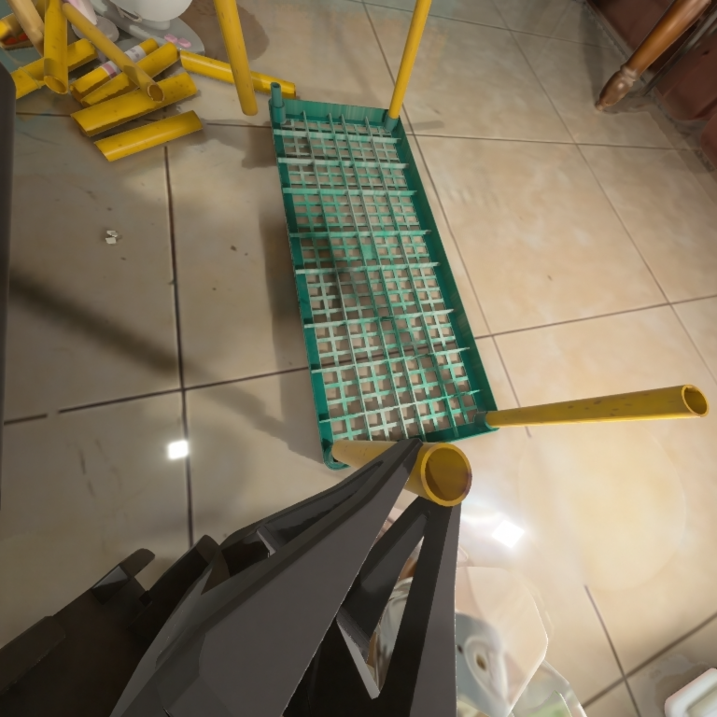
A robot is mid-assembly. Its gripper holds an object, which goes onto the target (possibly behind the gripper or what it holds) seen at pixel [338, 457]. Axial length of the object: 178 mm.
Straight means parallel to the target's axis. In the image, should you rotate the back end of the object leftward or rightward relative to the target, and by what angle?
Leftward, 4°

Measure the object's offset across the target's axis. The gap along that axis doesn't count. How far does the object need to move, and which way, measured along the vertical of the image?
7.3 mm toward the bottom

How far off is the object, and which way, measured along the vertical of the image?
7.3 mm toward the top

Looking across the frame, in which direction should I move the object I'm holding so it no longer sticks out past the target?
To the left.

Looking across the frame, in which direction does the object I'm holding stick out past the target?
To the right.
